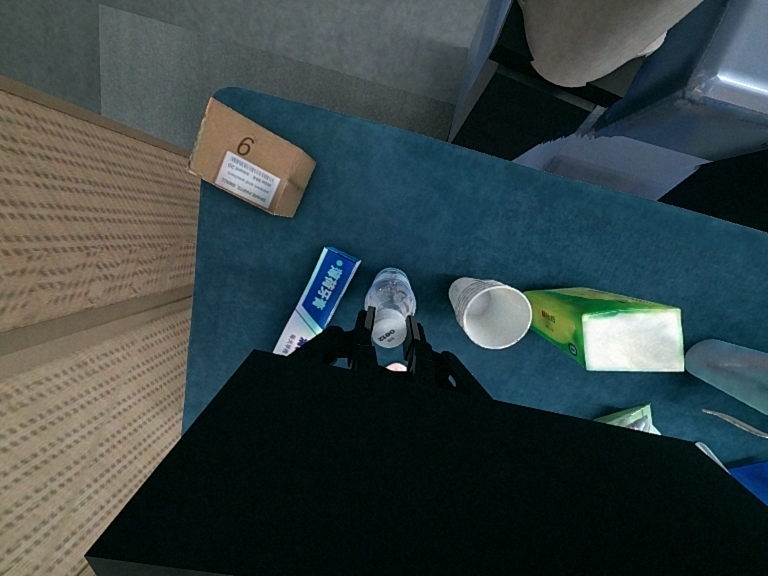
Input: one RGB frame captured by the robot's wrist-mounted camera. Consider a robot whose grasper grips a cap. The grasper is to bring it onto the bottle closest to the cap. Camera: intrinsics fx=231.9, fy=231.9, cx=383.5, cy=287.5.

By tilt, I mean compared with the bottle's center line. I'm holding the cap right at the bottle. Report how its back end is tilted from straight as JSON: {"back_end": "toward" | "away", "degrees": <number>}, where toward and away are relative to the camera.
{"back_end": "away", "degrees": 11}
